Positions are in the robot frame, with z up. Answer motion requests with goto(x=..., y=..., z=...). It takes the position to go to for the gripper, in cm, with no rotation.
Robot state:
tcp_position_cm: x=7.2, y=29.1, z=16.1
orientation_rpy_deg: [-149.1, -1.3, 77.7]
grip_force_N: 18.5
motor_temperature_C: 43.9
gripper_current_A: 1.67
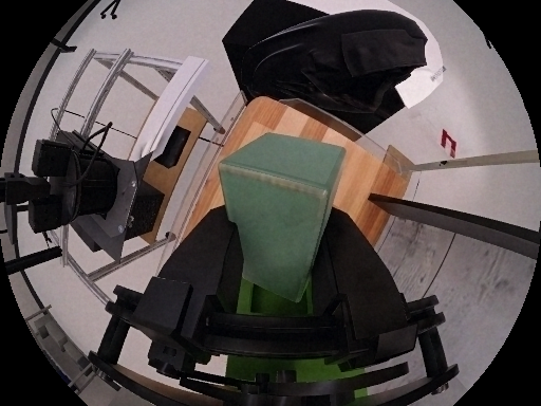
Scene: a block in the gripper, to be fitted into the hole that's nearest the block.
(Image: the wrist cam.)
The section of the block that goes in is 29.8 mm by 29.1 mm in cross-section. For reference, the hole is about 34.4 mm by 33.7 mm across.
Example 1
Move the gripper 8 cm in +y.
goto(x=7.2, y=37.1, z=16.1)
